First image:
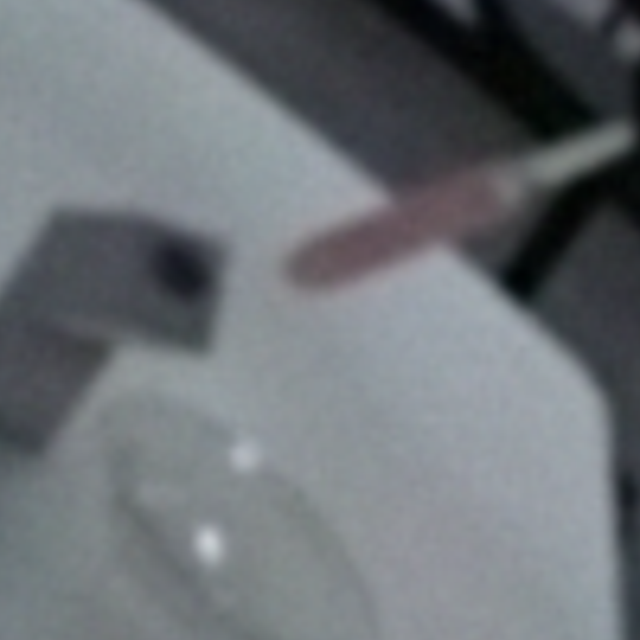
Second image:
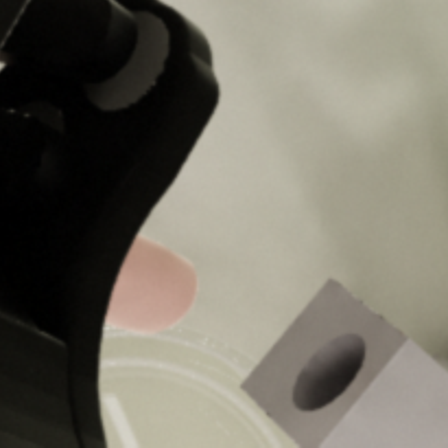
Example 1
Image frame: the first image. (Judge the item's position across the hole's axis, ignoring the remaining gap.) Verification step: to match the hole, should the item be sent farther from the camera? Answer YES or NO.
NO
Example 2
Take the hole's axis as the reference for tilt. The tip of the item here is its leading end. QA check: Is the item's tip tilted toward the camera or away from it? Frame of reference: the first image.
The tip is tilted 12.1° toward the camera.
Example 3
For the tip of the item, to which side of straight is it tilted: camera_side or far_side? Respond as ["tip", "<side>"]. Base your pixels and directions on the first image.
["tip", "camera_side"]
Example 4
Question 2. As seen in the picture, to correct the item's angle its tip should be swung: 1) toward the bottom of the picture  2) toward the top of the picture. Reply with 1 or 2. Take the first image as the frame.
2
